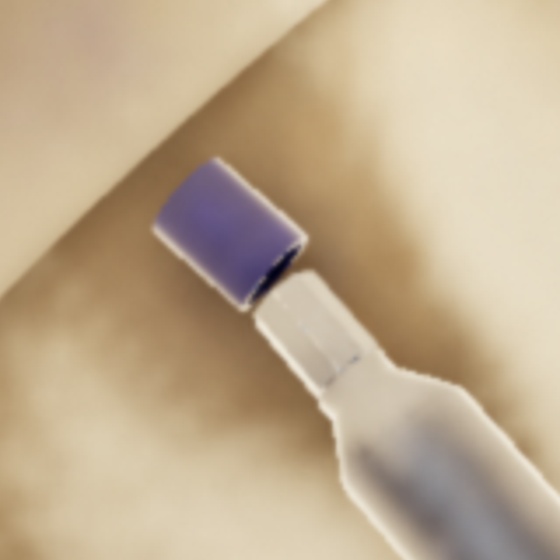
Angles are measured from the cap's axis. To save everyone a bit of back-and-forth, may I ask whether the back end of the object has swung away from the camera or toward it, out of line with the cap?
Toward
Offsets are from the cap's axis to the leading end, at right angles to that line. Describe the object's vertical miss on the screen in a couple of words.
Too far down
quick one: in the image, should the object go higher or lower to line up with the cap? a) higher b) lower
a
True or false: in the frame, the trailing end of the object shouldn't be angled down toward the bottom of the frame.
True
